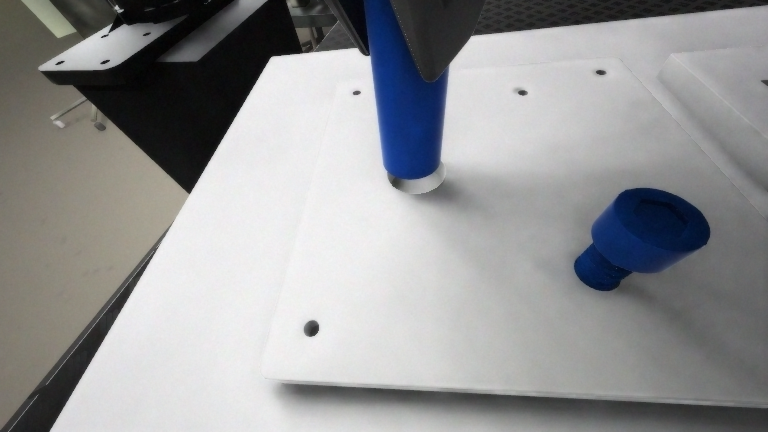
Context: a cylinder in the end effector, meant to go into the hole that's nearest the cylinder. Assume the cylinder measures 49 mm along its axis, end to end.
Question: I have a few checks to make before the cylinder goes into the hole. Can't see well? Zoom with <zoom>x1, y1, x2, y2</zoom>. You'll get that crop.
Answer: <zoom>310, 0, 570, 260</zoom>
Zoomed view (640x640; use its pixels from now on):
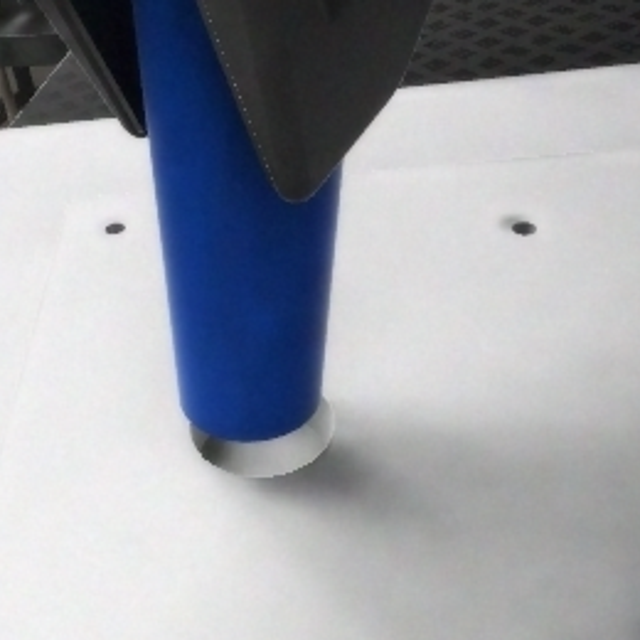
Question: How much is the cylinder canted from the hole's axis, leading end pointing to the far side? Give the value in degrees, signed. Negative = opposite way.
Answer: -3
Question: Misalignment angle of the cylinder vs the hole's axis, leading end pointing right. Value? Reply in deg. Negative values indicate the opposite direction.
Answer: -2
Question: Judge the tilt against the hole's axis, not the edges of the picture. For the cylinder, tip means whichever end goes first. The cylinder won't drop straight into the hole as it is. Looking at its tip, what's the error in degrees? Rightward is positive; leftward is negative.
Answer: -2°
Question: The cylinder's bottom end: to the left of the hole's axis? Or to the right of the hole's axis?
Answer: Left
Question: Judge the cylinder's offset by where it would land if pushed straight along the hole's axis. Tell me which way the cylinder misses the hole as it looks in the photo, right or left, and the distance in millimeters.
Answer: Left, 1 millimeter
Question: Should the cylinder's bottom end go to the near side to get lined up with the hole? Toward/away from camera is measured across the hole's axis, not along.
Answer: No
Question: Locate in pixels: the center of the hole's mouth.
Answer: [261, 421]
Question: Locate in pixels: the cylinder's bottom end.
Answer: [249, 395]
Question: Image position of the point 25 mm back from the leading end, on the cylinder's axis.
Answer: [246, 164]
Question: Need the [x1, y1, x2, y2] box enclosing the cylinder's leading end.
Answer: [179, 351, 320, 445]
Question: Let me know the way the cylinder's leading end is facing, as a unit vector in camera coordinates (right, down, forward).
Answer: [0.09, 0.61, 0.78]
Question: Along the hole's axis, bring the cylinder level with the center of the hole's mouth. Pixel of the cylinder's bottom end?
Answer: [251, 431]
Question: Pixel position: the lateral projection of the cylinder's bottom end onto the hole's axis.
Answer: [260, 385]
